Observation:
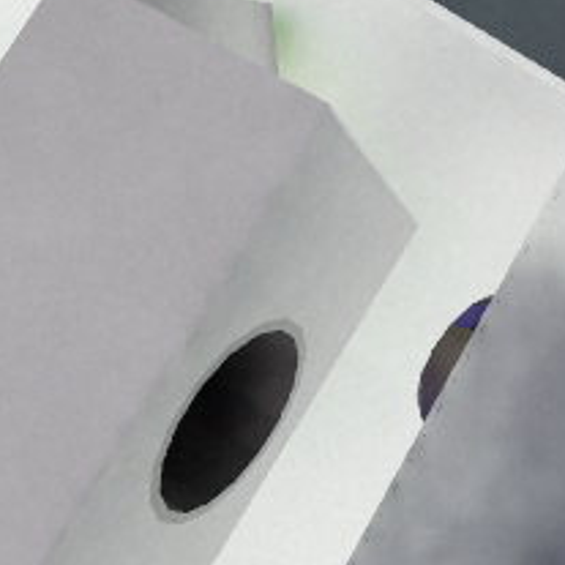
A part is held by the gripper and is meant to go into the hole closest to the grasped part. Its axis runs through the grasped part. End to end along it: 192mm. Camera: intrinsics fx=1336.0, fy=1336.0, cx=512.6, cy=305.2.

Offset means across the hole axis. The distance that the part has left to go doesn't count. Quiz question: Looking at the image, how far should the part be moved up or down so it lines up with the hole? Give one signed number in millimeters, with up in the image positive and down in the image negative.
-23.5 mm

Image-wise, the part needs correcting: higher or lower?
Lower

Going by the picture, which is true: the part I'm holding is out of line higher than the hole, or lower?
higher

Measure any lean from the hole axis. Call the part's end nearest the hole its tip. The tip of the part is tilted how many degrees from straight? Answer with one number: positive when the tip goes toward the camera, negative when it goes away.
-7°

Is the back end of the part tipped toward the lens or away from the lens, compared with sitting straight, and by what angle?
Toward the lens, 7°

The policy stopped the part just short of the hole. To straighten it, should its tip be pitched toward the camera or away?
Its tip should be pitched toward the camera.

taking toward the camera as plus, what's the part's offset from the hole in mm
-3.2 mm

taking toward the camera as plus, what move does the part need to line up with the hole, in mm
+3.2 mm

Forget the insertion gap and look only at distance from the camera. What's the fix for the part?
Move it toward the camera.

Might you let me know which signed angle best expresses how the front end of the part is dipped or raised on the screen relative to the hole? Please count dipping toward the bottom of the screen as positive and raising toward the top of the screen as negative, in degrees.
-3°

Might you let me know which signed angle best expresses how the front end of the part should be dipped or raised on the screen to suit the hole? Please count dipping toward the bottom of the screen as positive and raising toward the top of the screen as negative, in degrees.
+3°
